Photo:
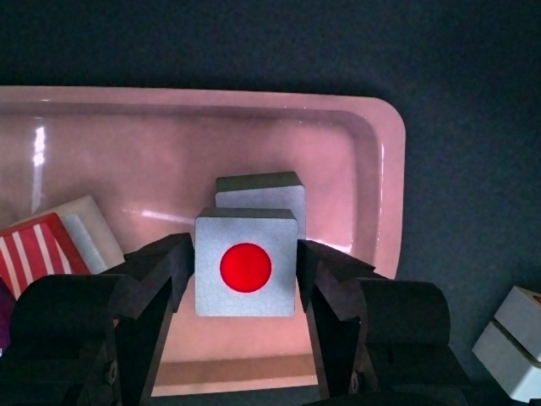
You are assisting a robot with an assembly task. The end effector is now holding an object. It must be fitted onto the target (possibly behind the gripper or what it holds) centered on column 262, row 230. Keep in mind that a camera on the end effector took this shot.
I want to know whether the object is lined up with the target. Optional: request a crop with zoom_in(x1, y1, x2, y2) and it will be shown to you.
zoom_in(110, 90, 370, 350)
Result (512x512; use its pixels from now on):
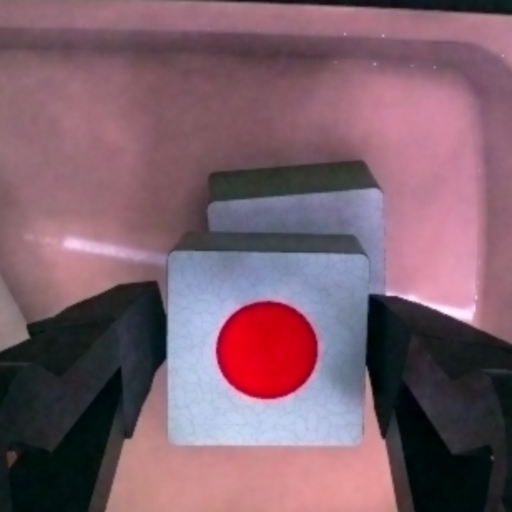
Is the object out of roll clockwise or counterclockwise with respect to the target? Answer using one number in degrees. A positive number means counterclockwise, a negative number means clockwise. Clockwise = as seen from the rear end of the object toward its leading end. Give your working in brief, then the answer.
Across its leading end, its midline runs from x=179, y=318 to x=355, y=320
Matched to the target, that would run from x=179, y=326 to x=355, y=312
So it's rolled about 6° clockwise
Answer: -6
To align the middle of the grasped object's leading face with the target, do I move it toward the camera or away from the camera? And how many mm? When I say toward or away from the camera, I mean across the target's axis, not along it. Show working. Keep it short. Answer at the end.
Leading end at x=268, y=319, target at x=300, y=277
Gap along the axis ≈ 5.1 mm
Pushed straight on, it lands at x=266, y=308
Its miss has a component of 25.2 px away from the camera
Scale that way ≈ 4.24 px/mm
Offset = 25.2 / 4.24 = 5.9 mm
Answer: Toward, 5.9 mm
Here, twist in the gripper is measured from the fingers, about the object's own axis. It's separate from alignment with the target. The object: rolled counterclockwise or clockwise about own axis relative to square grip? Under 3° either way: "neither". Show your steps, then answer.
Across its leading end, its midline runs from x=179, y=318 to x=355, y=320
Square in the fingers, that would run from x=179, y=317 to x=355, y=321
So it's rolled about 0°
Answer: neither
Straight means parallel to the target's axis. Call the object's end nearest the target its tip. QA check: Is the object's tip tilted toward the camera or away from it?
The tip is tilted 12° away from the camera.
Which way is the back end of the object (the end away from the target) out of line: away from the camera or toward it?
Toward it
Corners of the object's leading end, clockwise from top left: x=179, y=230, x=359, y=233, x=352, y=405, x=179, y=403
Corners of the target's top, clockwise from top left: x=204, y=201, x=384, y=186, x=388, y=346, x=221, y=363
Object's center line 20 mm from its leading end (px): x=267, y=348
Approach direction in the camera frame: [-0.11, -0.35, 0.93]
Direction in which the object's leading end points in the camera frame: [-0.05, -0.15, 0.99]
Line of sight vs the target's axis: 25°
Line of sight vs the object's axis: 16°
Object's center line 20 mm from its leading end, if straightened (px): x=274, y=369
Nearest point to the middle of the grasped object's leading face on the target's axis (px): x=303, y=287
